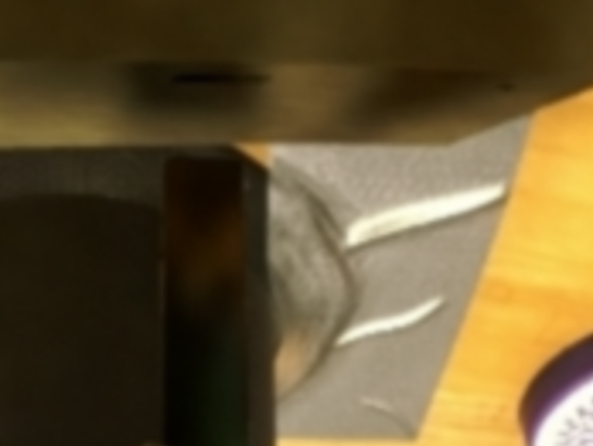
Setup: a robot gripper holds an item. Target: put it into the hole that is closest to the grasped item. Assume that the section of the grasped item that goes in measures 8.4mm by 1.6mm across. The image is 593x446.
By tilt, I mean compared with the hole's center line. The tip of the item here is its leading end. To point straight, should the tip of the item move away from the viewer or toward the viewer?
toward
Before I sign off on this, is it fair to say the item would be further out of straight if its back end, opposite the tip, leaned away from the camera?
No
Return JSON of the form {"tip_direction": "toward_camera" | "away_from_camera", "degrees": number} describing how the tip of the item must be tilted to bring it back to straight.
{"tip_direction": "toward_camera", "degrees": 5}
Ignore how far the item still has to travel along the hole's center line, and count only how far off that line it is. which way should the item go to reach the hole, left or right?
right
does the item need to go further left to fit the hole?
no
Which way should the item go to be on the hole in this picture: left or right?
right
